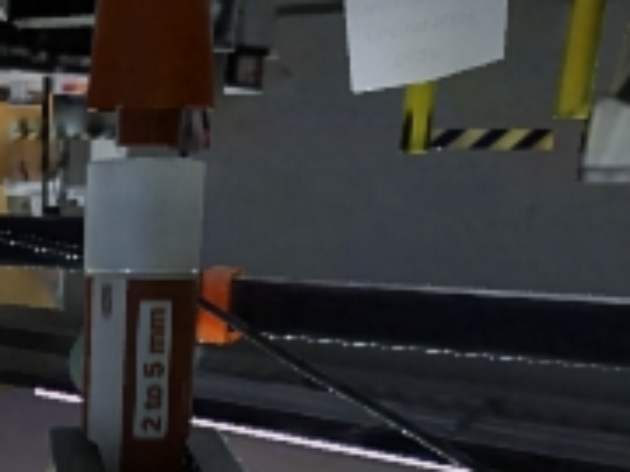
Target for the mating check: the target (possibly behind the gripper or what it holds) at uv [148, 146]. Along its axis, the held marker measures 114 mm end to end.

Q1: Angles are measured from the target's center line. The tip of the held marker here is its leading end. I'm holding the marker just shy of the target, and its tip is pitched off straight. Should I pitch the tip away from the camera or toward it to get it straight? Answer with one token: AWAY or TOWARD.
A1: TOWARD
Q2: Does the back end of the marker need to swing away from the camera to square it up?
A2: Yes
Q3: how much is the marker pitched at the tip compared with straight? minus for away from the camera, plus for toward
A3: -5.2°
